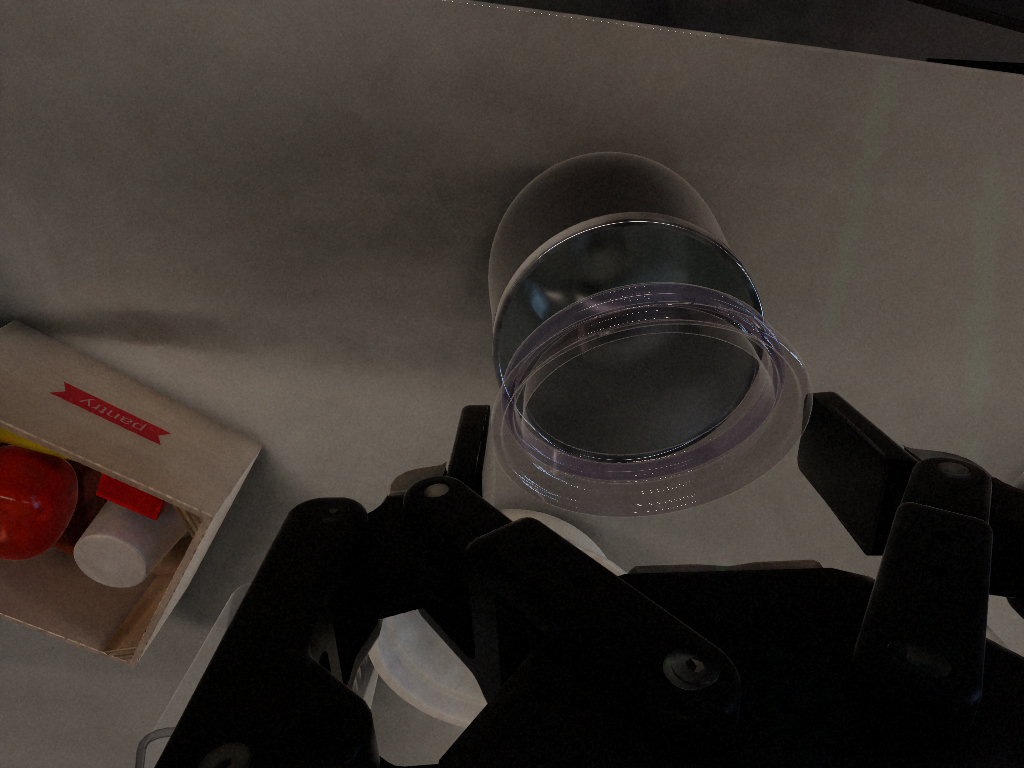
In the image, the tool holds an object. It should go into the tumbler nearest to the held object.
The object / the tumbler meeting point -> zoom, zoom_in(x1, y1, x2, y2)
zoom_in(410, 100, 890, 580)
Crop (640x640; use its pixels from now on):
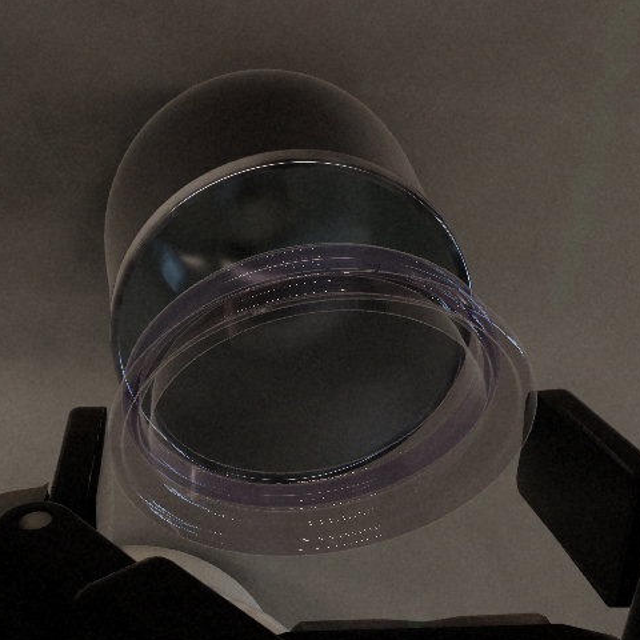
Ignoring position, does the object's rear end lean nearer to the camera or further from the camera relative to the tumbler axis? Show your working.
If it were straight, the object would be seen about 30° from end-on
It's seen about 49° from end-on
Its rear end leans 49 - 30 = 19° further from the camera, so its leading end points nearer to the camera
Answer: further
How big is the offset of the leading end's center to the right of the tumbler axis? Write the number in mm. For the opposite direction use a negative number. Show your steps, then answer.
Leading end at [303, 379], tumbler at [289, 338]
Gap along the axis ≈ 18.2 mm
Pushed straight in, it lands at [291, 339]
Its miss has a component of 1.7 px to the right
Scale that way ≈ 4.66 px/mm
Offset = 1.7 / 4.66 = 0.4 mm
Answer: +0.4
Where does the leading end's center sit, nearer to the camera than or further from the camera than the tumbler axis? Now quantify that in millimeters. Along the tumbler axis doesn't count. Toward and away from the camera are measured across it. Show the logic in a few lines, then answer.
Leading end at [303, 379], tumbler at [289, 338]
Gap along the axis ≈ 18.2 mm
Pushed straight in, it lands at [291, 339]
Its miss has a component of 1.1 px further from the camera
Scale that way ≈ 4.07 px/mm
Offset = 1.1 / 4.07 = 0.3 mm
Answer: 0.3 mm further
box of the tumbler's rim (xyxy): [118, 168, 464, 478]
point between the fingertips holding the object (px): [303, 421]
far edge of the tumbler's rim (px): [329, 472]
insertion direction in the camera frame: [0.03, -0.48, 0.88]
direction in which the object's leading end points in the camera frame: [-0.02, -0.73, 0.68]
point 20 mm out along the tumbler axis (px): [302, 383]
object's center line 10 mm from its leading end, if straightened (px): [310, 405]
